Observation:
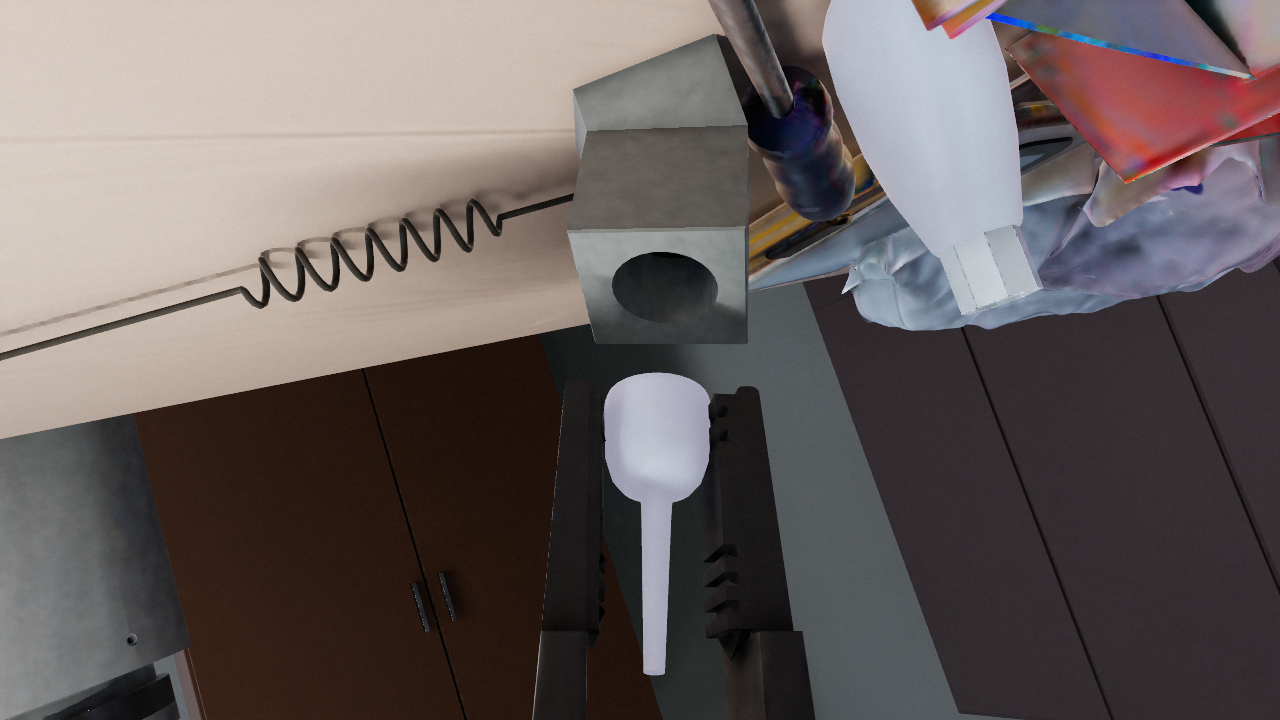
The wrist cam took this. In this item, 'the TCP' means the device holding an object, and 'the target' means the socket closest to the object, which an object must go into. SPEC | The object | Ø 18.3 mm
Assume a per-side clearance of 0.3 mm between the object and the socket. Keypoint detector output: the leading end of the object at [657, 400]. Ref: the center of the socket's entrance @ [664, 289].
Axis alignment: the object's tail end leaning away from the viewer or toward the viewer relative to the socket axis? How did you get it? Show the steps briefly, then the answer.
Leading end at [657, 400]
30 mm back along its center line: [655, 569]
If it were straight, that would be at [642, 566]
The difference has a component of 2.5 px away from the viewer
At about 2.57 px/mm, that's 2.5 / 2.57 = 1.0 mm
Its tail end leans asin(1.0 / 30) = 2° that way, so its leading end points toward the viewer
Final answer: away
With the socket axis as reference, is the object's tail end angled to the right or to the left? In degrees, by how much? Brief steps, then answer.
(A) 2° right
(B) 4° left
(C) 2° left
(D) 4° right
Leading end at [657, 400]
30 mm back along its center line: [655, 569]
If it were straight, that would be at [642, 566]
The difference has a component of 13.4 px to the right
At about 6.63 px/mm, that's 13.4 / 6.63 = 2.0 mm
Its tail end leans asin(2.0 / 30) = 4° that way, so its leading end points to the left
Final answer: D
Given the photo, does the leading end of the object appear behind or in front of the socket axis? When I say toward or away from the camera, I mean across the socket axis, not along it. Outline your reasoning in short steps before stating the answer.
Leading end at [657, 400], socket at [664, 289]
Gap along the axis ≈ 18.4 mm
Pushed straight in, it lands at [665, 318]
Its miss has a component of 29.3 px away from the viewer
Scale that way ≈ 3.58 px/mm
Offset = 29.3 / 3.58 = 8.2 mm
Final answer: behind
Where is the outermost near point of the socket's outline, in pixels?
[668, 252]
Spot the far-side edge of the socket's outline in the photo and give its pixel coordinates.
[661, 323]
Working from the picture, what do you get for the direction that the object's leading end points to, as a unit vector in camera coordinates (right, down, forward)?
[0.02, -0.82, 0.57]
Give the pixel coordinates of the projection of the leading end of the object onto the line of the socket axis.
[656, 373]
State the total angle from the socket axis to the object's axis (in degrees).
4
